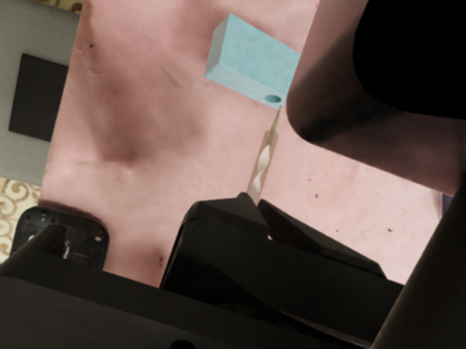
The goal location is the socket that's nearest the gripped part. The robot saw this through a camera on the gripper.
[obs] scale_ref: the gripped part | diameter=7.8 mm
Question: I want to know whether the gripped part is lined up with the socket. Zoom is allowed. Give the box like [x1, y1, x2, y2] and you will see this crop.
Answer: [230, 70, 330, 170]
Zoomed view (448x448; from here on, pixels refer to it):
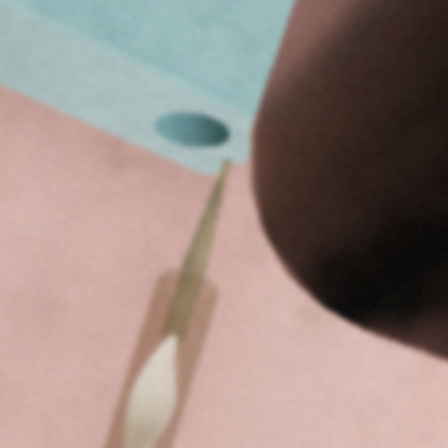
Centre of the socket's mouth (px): x=192, y=130
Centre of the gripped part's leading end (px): x=228, y=160
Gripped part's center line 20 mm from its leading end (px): x=182, y=306
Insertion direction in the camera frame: [0.19, -0.97, 0.18]
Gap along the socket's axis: 4 mm

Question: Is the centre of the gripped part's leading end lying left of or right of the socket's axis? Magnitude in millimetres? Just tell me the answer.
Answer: 5 mm right

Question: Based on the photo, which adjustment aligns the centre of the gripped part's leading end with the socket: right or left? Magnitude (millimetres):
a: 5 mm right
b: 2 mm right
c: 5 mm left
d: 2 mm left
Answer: c

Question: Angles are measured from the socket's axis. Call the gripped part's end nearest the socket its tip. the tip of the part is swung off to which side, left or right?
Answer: right

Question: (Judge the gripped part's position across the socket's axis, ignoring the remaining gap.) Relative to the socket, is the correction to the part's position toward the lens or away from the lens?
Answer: Away from the lens

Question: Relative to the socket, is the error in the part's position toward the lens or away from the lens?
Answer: Toward the lens
